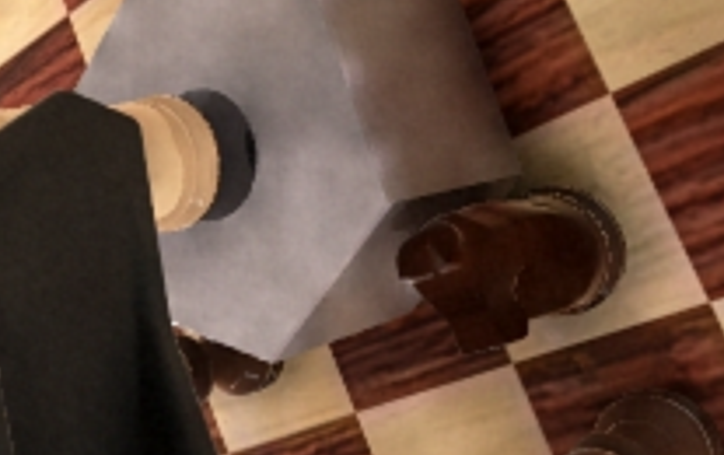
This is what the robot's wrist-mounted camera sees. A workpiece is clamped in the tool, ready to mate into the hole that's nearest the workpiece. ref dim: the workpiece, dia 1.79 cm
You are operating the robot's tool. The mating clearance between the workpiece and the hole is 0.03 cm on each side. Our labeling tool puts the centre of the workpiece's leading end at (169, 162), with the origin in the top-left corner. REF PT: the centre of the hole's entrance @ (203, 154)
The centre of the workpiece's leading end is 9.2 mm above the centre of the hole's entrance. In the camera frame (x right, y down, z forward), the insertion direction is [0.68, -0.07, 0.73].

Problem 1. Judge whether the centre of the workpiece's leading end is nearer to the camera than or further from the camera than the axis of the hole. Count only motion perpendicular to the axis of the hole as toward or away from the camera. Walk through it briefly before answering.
Leading end at (169, 162), hole at (203, 154)
Gap along the axis ≈ 9.2 mm
Pushed straight in, it lands at (213, 156)
Its miss has a component of 10.0 px nearer to the camera
Scale that way ≈ 5.53 px/mm
Offset = 10.0 / 5.53 = 1.8 mm
Final answer: Nearer
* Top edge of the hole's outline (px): (194, 89)
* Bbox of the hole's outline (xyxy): [154, 88, 256, 220]
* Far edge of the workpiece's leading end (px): (122, 168)
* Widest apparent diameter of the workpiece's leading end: 135 px
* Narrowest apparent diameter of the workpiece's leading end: 98 px
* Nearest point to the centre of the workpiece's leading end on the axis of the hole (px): (159, 160)
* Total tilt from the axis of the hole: 1°
